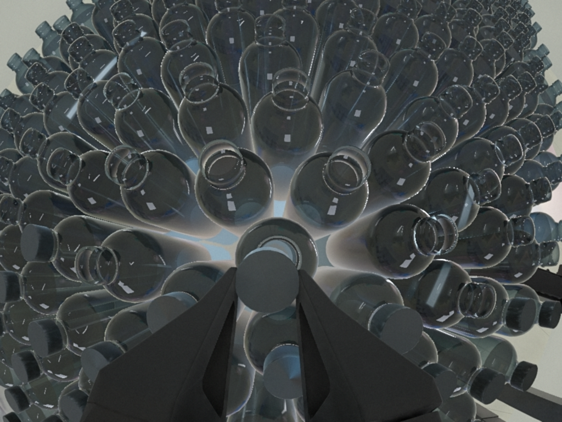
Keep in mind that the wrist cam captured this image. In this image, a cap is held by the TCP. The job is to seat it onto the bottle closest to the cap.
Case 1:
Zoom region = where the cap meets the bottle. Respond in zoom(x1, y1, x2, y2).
zoom(200, 170, 350, 320)
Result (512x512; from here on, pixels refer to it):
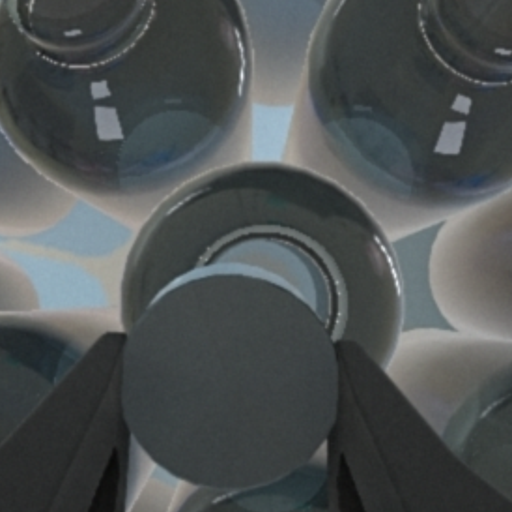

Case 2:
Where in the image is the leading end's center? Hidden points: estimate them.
(230, 360)

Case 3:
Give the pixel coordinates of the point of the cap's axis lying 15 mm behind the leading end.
(229, 383)

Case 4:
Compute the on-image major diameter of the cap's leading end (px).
195 px

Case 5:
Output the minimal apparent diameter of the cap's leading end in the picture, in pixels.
188 px

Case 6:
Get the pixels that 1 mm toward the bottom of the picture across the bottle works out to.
6.7

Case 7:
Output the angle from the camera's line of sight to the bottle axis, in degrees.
1 deg

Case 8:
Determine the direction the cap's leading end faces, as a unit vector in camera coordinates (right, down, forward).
[-0.05, 0.06, 1.00]

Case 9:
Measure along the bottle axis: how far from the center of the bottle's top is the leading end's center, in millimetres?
Unclear when looking along the axis: probably 3 to 16 mm. A look from the side would help.

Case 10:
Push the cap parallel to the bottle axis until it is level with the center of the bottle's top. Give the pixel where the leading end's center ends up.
(231, 357)

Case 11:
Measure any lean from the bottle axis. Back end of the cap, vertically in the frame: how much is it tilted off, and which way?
7°, down

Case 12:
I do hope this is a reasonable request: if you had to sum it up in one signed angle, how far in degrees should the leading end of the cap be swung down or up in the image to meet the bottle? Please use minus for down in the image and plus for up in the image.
-7°

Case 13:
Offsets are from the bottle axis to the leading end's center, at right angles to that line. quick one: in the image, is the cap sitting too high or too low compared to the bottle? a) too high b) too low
b

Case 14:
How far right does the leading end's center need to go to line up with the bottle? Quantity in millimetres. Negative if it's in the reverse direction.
5.3

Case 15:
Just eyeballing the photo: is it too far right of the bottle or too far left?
It's too far left.
